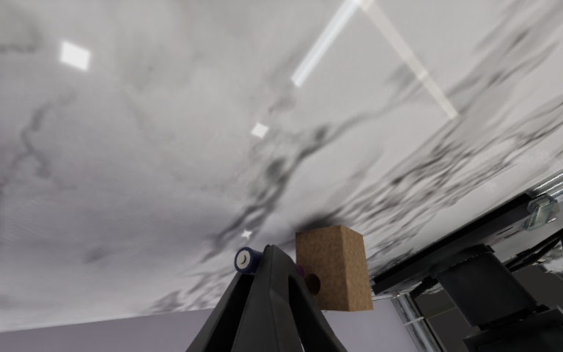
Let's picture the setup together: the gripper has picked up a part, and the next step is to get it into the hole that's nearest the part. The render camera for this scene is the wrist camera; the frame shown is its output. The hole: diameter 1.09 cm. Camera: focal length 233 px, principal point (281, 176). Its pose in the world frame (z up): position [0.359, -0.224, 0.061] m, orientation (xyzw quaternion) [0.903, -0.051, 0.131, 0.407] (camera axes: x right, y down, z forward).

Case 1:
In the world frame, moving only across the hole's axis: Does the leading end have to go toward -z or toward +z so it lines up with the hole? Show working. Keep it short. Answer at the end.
Move toward the bottom of the picture ≈ 4.3 mm, along [-0.35, -0.31, 0.88]
Move away from the viewer ≈ -7.6 mm, along [-0.66, -0.58, -0.47]
z: 4.3 × 0.88 + -7.6 × -0.47 = 7.4 mm
=> +z

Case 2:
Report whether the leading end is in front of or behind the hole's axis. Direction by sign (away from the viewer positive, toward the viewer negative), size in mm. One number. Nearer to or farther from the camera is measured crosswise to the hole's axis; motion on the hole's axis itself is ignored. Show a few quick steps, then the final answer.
Leading end at (296, 274), hole at (311, 284)
Gap along the axis ≈ 2.7 mm
Pushed straight in, it lands at (299, 274)
Its miss has a component of 12.2 px away from the viewer
Scale that way ≈ 1.59 px/mm
Offset = 12.2 / 1.59 = 7.7 mm
=> +7.7

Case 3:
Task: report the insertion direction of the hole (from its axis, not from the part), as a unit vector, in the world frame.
[0.66, -0.75, 0.00]

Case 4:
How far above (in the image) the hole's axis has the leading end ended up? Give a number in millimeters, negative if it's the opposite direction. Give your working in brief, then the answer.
Leading end at (296, 274), hole at (311, 284)
Gap along the axis ≈ 2.7 mm
Pushed straight in, it lands at (299, 274)
Its miss has a component of 8.8 px toward the top of the picture
Scale that way ≈ 2.07 px/mm
Offset = 8.8 / 2.07 = 4.3 mm
=> +4.3

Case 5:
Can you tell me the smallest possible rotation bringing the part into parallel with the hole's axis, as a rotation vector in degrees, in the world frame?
[1, 0, 6]

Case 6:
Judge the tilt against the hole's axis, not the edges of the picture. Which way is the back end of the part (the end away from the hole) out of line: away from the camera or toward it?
Toward it

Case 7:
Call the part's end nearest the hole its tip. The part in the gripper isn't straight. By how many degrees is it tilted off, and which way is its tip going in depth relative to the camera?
5°, tip away from the camera

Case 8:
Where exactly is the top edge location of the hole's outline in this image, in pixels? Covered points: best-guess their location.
(311, 273)

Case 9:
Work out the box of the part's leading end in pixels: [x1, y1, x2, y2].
[288, 264, 305, 284]

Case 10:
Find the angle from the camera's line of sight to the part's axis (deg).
31°

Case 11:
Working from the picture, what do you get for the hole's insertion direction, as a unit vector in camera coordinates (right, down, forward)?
[0.63, 0.37, 0.69]

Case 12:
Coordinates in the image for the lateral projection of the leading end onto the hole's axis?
(308, 284)
